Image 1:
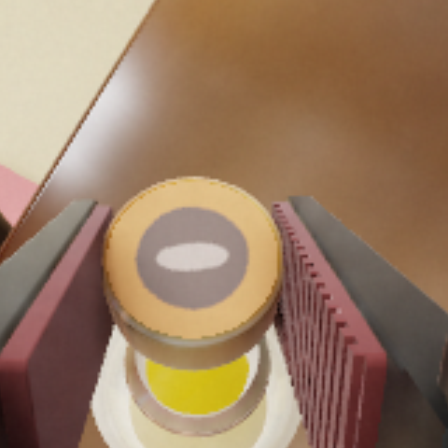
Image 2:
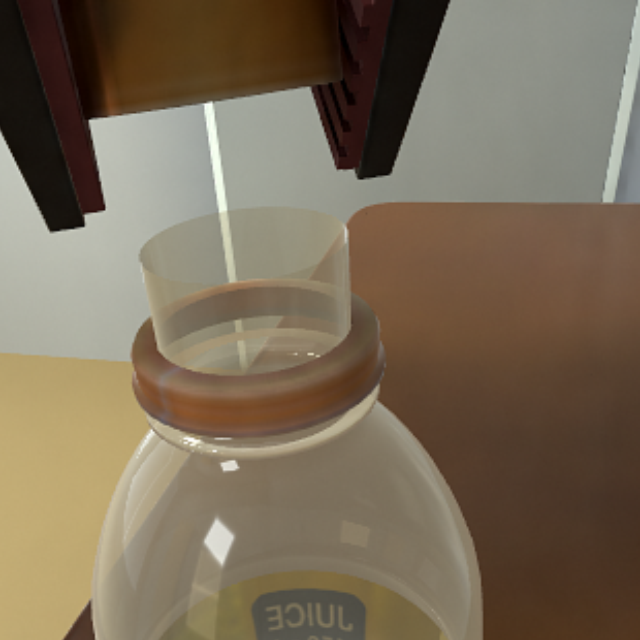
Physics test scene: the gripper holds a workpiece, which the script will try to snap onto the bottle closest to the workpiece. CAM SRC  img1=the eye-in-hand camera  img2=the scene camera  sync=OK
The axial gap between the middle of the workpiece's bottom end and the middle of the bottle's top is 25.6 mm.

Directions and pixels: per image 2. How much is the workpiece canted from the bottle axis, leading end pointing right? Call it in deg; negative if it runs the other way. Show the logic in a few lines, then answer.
Leading end at (210, 100)
10 mm back along its center line: (196, 2)
If it were straight, that would be at (198, 2)
The difference has a component of 2.2 px left
At about 8.7 px/mm, that's 2.2 / 8.7 = 0.3 mm
Its top leans asin(0.3 / 10) = 2° that way, so its leading end points right
=> 2

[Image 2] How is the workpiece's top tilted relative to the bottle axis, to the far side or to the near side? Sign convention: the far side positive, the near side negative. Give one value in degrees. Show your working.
If it were straight, the workpiece would be seen about 80° from end-on
It's seen about 89° from end-on
Its top leans 89 - 80 = 9° to the far side, so its leading end points to the near side
=> 9

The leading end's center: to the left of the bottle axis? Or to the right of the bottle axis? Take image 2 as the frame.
left

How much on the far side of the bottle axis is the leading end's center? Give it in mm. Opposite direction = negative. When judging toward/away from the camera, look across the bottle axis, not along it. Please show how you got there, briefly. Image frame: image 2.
Leading end at (210, 100), bottle at (253, 326)
Gap along the axis ≈ 25.6 mm
Pushed straight on, it lands at (236, 297)
Its miss has a component of 30.1 px to the far side
Scale that way ≈ 3.03 px/mm
Offset = 30.1 / 3.03 = 9.9 mm
=> 9.9

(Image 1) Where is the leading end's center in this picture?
(193, 289)

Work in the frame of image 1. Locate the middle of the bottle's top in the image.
(197, 360)

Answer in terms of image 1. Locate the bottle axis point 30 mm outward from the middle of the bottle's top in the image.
(197, 337)

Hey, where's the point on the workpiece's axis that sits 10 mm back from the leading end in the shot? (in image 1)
(192, 266)

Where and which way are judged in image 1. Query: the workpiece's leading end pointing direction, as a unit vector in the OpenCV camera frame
[0.03, 0.28, 0.96]

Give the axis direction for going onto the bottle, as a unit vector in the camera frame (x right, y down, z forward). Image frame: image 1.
[0.02, 0.12, 0.99]

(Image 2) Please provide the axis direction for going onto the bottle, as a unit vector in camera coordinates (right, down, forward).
[0.10, 0.78, 0.62]

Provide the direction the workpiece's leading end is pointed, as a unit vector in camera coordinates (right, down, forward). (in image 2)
[0.13, 0.86, 0.49]

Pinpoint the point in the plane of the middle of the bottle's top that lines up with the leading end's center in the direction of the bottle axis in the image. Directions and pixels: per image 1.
(194, 317)

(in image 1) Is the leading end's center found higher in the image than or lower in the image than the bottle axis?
higher

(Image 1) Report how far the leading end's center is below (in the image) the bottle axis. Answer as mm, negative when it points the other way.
-10.1
